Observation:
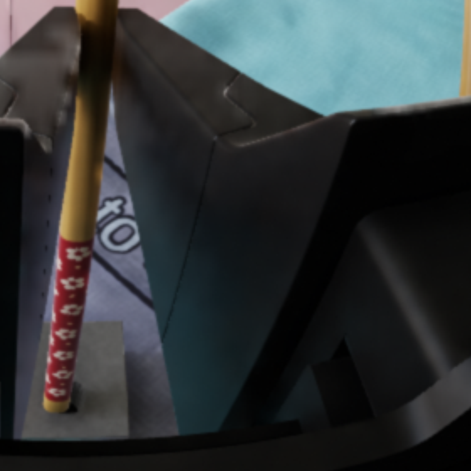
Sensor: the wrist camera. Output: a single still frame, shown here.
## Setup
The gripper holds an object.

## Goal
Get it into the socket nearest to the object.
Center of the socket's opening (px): [65, 396]
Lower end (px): [56, 404]
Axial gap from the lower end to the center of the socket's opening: 1 mm
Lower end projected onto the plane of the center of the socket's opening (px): [55, 405]
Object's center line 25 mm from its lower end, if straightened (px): [61, 380]

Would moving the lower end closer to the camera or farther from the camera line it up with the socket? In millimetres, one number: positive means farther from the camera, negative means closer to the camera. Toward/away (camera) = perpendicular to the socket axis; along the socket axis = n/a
3

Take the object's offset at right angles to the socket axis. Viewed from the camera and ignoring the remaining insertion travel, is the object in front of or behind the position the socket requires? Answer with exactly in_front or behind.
in_front

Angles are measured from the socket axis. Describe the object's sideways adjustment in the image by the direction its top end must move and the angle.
Right, 2°

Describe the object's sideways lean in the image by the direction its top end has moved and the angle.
Left, 2°

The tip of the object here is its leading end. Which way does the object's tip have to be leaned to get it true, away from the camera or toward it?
Away

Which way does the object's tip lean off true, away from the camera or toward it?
Toward
